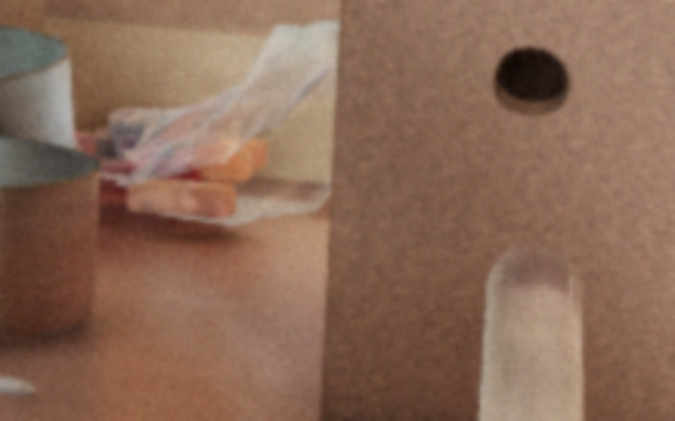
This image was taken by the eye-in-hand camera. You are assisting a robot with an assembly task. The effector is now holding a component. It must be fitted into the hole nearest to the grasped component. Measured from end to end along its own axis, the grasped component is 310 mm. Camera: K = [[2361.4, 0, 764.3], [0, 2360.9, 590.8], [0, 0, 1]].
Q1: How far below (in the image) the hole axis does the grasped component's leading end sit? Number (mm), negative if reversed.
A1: 4.6
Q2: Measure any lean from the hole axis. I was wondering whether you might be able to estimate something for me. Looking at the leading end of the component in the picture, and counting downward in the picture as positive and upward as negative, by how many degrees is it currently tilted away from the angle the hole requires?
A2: -17°
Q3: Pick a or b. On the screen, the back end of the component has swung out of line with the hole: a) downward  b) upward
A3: a
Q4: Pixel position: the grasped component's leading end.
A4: [534, 276]
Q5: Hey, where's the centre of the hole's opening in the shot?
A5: [531, 83]
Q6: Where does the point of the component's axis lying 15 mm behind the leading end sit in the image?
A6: [532, 336]
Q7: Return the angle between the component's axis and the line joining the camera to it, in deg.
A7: 29
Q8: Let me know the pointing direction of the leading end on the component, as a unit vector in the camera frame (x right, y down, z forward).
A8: [-0.06, -0.59, 0.81]
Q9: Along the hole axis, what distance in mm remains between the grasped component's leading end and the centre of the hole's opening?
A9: Hard to tell when looking along the axis: roughly 111 to 156 mm. A look from the side would settle it.
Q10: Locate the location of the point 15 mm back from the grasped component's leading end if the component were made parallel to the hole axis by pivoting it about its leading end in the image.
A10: [532, 302]
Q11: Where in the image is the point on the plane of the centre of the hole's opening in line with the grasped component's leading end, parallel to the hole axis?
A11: [547, 109]
